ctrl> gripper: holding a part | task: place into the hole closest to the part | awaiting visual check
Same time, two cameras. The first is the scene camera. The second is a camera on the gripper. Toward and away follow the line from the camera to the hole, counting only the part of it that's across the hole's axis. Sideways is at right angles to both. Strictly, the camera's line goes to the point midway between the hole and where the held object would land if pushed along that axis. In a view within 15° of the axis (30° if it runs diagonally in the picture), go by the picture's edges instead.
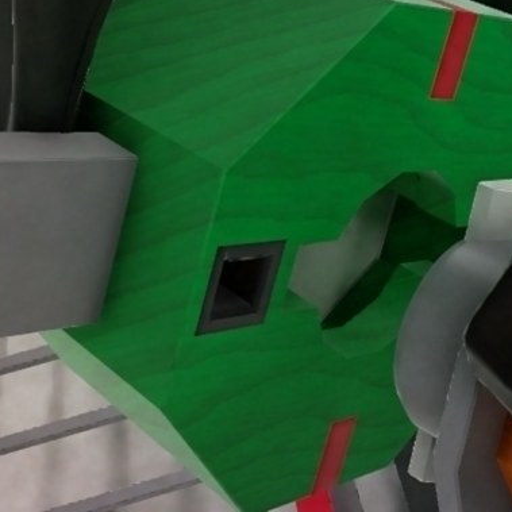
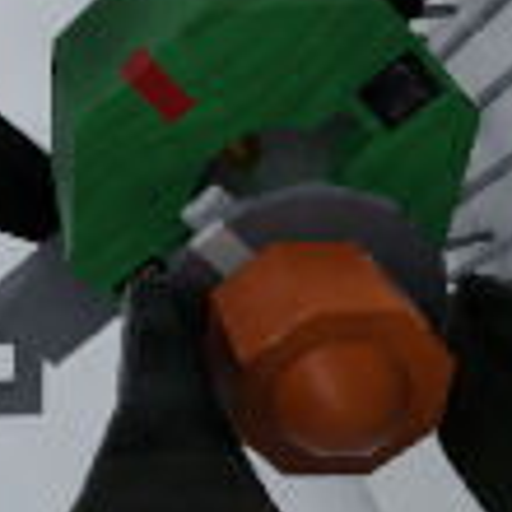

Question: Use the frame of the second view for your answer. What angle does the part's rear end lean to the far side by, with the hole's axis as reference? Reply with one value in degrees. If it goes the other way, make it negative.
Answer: -4
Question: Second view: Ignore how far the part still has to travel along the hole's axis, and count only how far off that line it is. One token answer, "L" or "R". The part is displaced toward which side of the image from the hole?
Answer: L
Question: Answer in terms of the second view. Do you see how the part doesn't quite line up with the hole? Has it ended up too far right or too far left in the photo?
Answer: It's ended up too far left.
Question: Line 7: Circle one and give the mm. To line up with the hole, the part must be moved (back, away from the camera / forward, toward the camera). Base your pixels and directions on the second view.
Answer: Forward, toward the camera, 1 mm
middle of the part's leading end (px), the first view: (451, 322)
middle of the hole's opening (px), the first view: (390, 264)
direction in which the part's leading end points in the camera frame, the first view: [-0.75, -0.27, 0.60]
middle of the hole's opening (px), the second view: (268, 195)
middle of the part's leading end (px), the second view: (269, 263)
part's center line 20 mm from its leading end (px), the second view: (310, 340)
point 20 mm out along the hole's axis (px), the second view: (310, 262)
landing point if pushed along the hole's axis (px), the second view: (243, 216)
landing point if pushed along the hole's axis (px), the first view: (362, 270)
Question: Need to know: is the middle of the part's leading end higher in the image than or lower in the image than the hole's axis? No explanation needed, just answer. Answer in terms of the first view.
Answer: lower
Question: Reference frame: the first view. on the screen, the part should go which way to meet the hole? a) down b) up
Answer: b
